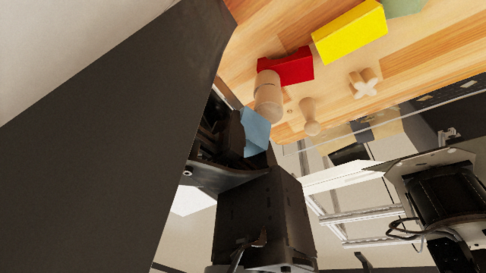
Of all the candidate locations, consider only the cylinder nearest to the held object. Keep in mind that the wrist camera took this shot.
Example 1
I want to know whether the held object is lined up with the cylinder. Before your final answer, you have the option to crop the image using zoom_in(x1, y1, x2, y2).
zoom_in(180, 50, 300, 170)
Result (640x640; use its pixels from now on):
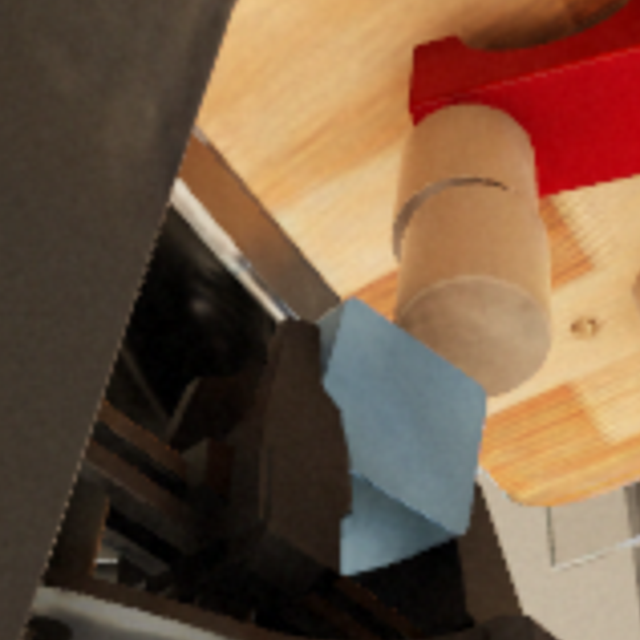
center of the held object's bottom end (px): [364, 378]
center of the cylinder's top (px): [471, 344]
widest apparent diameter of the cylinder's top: 159 px
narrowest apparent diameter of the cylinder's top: 124 px
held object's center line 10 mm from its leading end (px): [352, 425]
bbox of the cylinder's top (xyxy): [391, 278, 551, 403]
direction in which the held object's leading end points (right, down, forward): [0.21, -0.81, 0.54]
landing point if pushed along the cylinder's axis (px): [371, 320]
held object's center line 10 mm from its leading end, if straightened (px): [359, 419]
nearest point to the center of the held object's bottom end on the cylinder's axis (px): [470, 402]

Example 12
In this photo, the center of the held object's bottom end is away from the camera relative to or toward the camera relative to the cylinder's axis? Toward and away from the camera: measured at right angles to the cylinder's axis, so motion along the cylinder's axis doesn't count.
toward

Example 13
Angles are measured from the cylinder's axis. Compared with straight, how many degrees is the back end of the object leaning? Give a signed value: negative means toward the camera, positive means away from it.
+11°

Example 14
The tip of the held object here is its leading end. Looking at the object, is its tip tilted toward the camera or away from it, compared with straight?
toward

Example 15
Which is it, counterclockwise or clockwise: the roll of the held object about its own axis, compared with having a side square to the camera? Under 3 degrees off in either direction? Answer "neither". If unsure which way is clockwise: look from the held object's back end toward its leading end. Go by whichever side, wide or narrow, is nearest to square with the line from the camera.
clockwise

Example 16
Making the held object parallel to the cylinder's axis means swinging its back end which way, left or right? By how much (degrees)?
right, 7 degrees

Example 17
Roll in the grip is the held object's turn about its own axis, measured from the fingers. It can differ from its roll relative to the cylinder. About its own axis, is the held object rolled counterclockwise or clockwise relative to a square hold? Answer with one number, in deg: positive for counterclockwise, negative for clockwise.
+10
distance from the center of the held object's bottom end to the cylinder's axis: 18.4 mm
